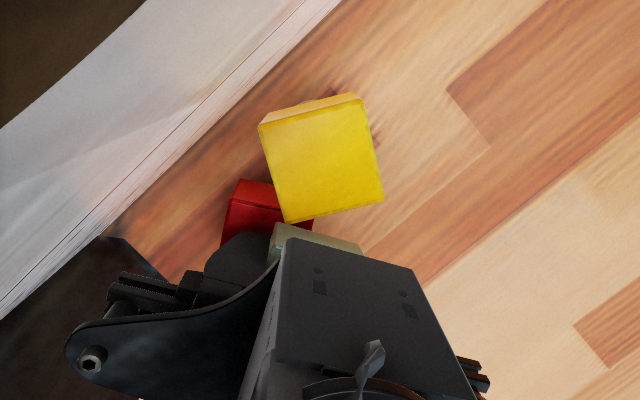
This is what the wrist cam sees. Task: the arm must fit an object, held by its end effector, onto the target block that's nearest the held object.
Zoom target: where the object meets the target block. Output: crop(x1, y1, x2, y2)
crop(160, 130, 430, 400)
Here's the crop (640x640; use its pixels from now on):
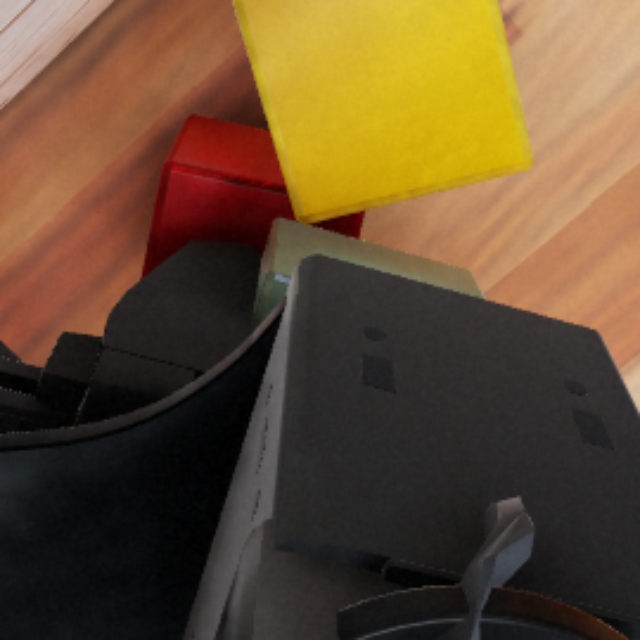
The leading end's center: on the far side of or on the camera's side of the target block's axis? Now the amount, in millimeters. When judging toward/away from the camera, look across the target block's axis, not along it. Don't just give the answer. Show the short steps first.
Leading end at x=345, y=338, target block at x=245, y=276
Gap along the axis ≈ 8.2 mm
Pushed straight on, it lands at x=345, y=314
Its miss has a component of 30.0 px away from the camera
Scale that way ≈ 6.27 px/mm
Offset = 30.0 / 6.27 = 4.8 mm
=> 4.8 mm to the far side
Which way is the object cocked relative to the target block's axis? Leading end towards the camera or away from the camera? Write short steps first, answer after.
Leading end at x=345, y=338
10 mm back along its center line: x=347, y=363
If it were straight, that would be at x=345, y=370
The difference has a component of 6.9 px towards the camera
At about 6.82 px/mm, that's 6.9 / 6.82 = 1.0 mm
Its tail end leans asin(1.0 / 10) = 6° that way, so its leading end points away from the camera
=> Away
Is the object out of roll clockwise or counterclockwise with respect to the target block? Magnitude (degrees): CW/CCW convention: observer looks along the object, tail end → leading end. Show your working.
Across its leading end, its midline runs from x=245, y=311 to x=443, y=364
Matched to the target block, that would run from x=244, y=318 to x=444, y=358
So it's rolled about 4° clockwise
=> 4° clockwise
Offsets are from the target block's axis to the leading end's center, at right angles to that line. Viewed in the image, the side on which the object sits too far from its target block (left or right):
Right
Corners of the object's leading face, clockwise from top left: x=274, y=214, x=473, y=270, x=413, y=456, x=218, y=405
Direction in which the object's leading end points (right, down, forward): [-0.06, -0.19, 0.98]
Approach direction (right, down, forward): [-0.03, -0.28, 0.96]
